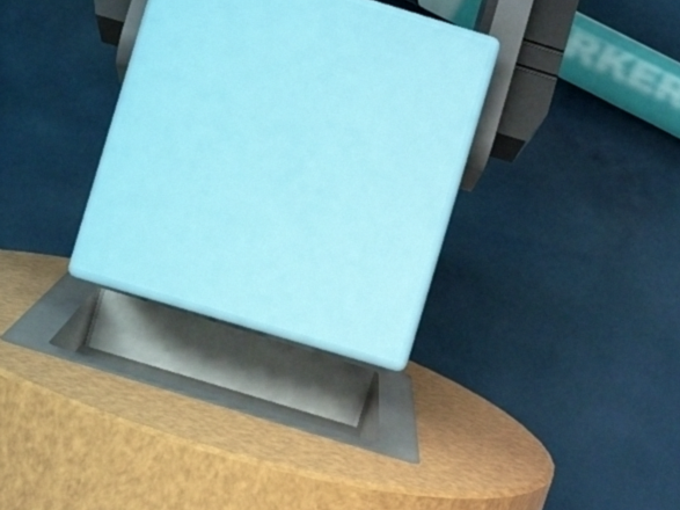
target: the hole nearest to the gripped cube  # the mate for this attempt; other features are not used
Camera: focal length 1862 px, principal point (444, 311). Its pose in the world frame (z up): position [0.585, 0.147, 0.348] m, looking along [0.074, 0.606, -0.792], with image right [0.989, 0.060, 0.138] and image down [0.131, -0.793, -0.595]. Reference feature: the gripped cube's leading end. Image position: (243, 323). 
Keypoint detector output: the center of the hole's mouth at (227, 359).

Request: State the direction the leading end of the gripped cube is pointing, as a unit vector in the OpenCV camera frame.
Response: [-0.28, 0.96, -0.02]
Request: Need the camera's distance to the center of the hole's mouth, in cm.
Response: 30.1 cm
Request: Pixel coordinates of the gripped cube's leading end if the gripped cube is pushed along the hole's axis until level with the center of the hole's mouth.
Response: (228, 372)
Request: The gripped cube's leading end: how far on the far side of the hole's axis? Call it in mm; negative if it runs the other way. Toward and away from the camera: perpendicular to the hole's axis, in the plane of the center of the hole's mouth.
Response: -9
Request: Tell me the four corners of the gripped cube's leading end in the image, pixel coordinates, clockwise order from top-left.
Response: (64, 274), (105, 280), (391, 363), (404, 373)
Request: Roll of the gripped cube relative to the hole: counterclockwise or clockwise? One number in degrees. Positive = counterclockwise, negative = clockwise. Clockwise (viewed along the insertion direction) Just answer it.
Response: -1
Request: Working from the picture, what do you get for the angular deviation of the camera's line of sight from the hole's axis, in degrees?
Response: 78
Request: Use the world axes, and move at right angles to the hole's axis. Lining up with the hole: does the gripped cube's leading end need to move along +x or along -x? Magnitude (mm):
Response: 1 mm -x
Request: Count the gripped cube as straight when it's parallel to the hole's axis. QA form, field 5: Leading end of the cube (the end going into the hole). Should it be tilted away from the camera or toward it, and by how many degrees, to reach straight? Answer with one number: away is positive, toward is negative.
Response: 10°
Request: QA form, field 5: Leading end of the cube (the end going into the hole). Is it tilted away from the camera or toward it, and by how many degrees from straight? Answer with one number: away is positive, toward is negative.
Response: -10°
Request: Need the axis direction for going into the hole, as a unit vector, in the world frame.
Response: [-0.17, -0.67, -0.73]
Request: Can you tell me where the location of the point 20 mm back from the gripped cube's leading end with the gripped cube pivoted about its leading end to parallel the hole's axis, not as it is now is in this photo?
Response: (280, 200)
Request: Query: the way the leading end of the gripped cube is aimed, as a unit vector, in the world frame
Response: [-0.15, -0.79, -0.59]
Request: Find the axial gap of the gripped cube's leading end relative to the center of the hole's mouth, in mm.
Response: 8
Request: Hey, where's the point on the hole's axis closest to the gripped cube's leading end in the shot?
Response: (242, 311)
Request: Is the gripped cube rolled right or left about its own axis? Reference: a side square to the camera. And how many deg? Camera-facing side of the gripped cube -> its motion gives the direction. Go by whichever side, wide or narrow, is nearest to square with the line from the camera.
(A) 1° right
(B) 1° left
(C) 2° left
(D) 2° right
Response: C
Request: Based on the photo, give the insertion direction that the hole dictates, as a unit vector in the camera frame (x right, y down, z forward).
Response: [-0.30, 0.94, 0.16]
